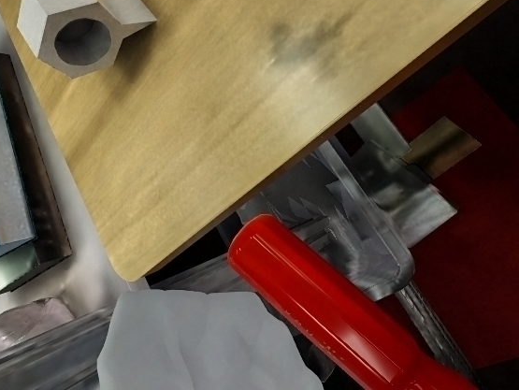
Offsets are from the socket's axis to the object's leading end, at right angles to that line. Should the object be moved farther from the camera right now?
No
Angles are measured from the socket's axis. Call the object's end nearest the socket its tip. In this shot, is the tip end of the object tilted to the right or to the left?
It's tilted to the left.
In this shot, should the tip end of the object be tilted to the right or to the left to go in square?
It should be tilted to the right.
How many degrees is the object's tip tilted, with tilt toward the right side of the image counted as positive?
-12°
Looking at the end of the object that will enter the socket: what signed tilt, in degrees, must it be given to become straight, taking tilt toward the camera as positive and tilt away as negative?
-2°
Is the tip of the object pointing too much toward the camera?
Yes
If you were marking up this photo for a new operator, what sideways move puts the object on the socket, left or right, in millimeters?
Left, 8.2 mm
